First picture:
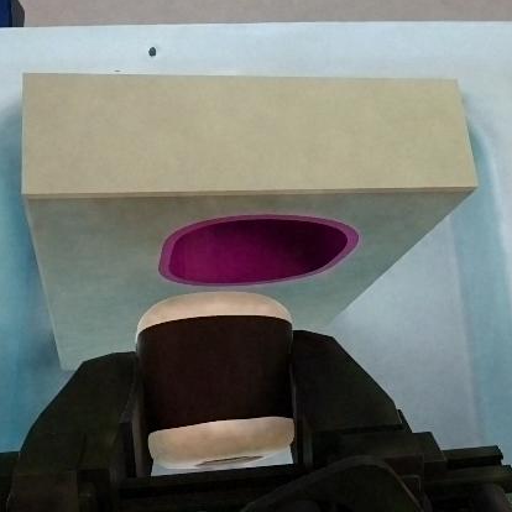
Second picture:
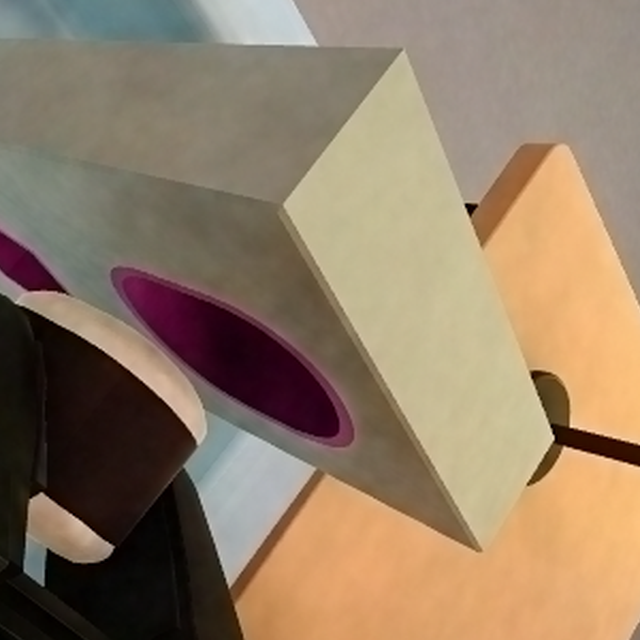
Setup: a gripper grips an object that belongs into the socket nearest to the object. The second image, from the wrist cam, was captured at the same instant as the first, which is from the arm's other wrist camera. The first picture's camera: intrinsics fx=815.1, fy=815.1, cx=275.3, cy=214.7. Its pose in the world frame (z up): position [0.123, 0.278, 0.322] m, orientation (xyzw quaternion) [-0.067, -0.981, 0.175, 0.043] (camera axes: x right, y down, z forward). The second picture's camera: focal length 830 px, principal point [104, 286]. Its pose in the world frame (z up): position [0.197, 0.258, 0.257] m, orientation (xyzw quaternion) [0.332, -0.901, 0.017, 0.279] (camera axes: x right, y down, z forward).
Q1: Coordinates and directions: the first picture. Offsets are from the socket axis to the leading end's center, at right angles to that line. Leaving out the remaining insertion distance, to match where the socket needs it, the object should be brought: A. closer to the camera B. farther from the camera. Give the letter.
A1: A
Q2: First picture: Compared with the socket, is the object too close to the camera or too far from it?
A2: Too far
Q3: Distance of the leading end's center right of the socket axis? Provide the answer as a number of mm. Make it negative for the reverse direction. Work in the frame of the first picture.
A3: -11.2
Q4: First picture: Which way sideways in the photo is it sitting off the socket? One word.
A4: left
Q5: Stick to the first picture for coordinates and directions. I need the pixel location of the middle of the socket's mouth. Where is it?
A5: [254, 253]
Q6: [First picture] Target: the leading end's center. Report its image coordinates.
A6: [207, 306]
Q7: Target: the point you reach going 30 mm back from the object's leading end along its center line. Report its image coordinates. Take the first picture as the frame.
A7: [219, 444]
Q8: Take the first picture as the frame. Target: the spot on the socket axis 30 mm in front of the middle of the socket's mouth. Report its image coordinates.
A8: [267, 393]
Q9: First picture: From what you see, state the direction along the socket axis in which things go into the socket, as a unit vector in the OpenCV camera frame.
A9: [-0.10, -0.93, 0.34]
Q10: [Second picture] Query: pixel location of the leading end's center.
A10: [128, 343]
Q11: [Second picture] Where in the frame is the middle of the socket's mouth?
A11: [228, 357]
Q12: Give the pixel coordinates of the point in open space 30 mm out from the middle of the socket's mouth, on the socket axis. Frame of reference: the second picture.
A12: [117, 505]
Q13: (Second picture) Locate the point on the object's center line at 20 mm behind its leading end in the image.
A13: [53, 440]
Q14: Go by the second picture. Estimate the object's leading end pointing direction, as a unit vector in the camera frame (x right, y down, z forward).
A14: [0.61, -0.76, 0.23]
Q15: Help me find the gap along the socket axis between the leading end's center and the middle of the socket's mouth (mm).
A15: 8.3 mm
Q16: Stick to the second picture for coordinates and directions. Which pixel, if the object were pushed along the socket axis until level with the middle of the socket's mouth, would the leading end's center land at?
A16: [158, 306]
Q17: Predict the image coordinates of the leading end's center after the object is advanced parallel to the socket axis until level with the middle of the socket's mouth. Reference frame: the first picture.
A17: [205, 270]
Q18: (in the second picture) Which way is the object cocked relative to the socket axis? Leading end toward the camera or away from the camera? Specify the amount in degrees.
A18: 0°
